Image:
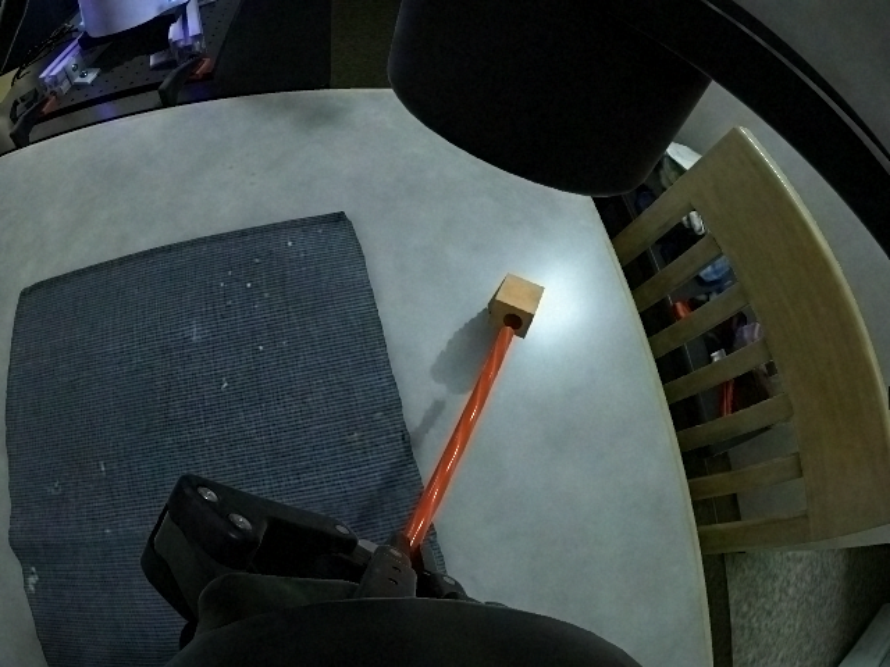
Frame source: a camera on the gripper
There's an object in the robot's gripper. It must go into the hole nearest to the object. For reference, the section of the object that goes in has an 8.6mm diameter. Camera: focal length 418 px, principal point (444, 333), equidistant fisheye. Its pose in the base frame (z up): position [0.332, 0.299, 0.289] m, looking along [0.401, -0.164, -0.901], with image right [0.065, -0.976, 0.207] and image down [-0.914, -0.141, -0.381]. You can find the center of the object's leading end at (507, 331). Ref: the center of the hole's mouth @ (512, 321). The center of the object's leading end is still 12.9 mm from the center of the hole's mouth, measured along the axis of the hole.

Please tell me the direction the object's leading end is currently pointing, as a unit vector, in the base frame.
[0.86, -0.39, -0.32]

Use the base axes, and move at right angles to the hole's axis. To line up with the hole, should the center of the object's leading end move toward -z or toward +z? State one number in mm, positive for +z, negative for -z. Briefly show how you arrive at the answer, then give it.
Move to the right ≈ 0.4 mm, along [-0.36, -0.92, 0.16]
Move further from the camera ≈ 2.2 mm, along [-0.32, -0.03, -0.95]
z: 0.4 × 0.16 + 2.2 × -0.95 = -2.0 mm
So: -2.0

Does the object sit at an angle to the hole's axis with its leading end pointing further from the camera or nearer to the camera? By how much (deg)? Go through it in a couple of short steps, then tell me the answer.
If it were straight, the object would be seen about 44° from end-on
It's seen about 42° from end-on
Its back end leans 44 - 42 = 2° nearer to the camera, so its leading end points further from the camera
So: Further, 2°

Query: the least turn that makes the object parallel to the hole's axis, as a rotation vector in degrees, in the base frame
[-1, -2, 0]
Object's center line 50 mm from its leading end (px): (483, 386)
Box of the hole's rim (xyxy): [503, 313, 522, 329]
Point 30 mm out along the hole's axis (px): (499, 351)
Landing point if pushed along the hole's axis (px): (513, 319)
